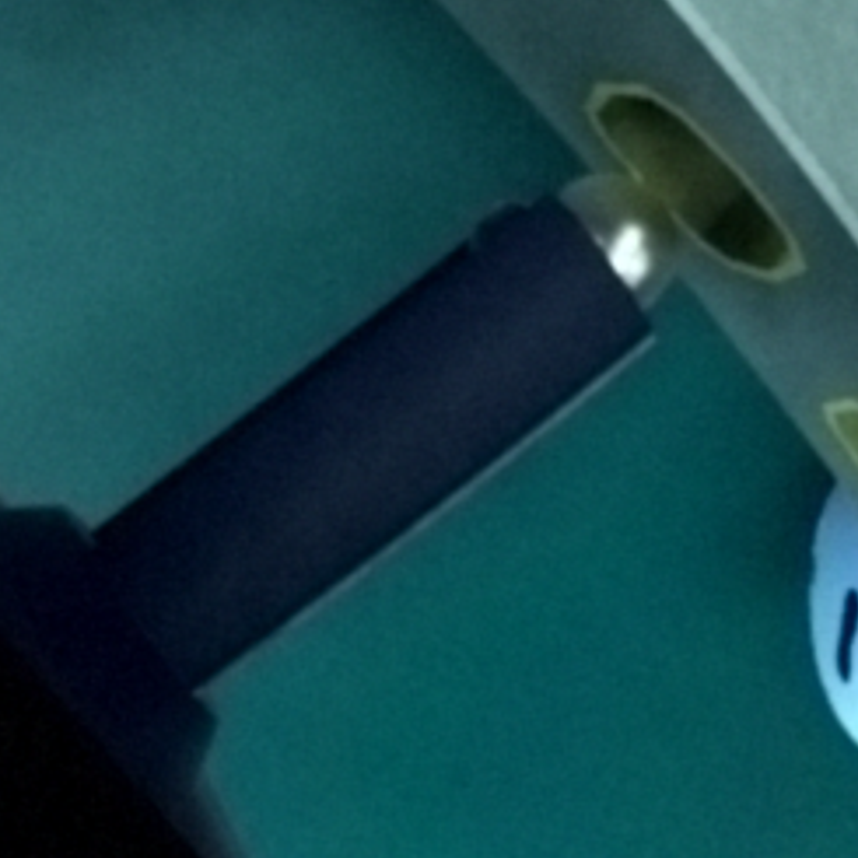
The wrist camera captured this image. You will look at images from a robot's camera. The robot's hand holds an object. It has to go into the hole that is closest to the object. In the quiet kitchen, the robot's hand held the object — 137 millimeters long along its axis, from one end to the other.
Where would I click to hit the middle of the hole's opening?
(691, 183)
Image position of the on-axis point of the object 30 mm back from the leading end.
(217, 554)
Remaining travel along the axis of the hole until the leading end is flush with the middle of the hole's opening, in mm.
2.1 mm
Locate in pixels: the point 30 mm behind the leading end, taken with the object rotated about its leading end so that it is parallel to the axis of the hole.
(268, 612)
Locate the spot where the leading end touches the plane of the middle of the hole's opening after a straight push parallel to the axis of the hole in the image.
(685, 175)
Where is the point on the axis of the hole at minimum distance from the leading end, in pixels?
(667, 210)
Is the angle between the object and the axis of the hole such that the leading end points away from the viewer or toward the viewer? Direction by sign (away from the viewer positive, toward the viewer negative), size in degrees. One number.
3.5
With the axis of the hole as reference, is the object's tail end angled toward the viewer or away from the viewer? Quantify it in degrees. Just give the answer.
Toward, 3.5 degrees
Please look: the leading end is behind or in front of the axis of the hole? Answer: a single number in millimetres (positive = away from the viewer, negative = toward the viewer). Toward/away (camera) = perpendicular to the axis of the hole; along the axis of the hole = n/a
-0.2
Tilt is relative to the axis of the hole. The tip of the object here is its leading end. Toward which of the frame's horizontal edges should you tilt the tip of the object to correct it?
Toward the top edge
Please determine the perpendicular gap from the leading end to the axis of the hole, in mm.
0.5 mm
